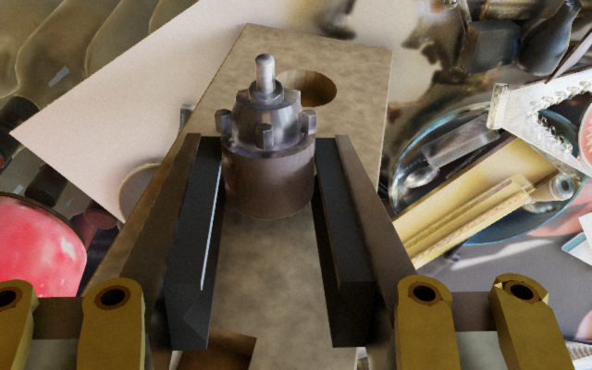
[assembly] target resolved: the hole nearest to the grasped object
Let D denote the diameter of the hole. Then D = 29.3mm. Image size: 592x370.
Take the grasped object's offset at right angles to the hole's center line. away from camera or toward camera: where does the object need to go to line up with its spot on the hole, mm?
away from camera, 9.0 mm
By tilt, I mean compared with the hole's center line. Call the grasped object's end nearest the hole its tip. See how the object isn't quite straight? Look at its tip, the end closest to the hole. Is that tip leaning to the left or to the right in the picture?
Right
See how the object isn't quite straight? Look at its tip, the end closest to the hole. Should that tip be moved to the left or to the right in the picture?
Left
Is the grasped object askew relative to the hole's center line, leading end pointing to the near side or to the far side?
near side
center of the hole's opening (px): (269, 188)
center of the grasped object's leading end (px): (270, 196)
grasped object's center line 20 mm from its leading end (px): (268, 143)
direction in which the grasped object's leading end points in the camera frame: [0.00, 0.83, 0.56]
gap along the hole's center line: 5.8 mm
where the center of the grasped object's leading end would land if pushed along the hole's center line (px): (269, 207)
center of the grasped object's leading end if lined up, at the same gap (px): (270, 176)
